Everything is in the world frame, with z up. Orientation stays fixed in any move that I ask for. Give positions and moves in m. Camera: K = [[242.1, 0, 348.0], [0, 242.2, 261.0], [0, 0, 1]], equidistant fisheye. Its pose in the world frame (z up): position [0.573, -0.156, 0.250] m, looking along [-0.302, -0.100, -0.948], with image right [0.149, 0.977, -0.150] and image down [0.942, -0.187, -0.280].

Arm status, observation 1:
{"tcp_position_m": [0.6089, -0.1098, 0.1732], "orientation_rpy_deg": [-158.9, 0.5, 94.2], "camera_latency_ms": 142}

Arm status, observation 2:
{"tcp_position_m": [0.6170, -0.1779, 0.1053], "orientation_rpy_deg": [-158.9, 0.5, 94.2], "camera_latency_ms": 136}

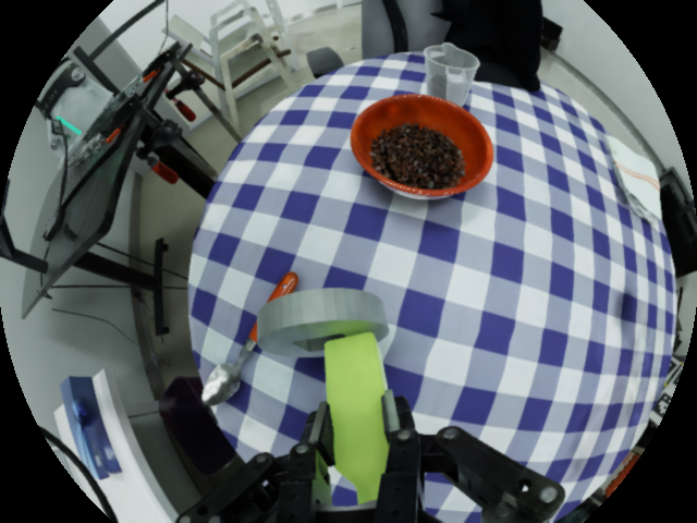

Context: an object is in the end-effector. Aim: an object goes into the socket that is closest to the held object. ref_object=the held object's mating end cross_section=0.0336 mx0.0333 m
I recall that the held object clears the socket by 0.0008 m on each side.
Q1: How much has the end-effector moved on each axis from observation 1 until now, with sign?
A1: [0.0081, -0.0681, -0.0679]
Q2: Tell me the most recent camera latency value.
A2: 136 ms
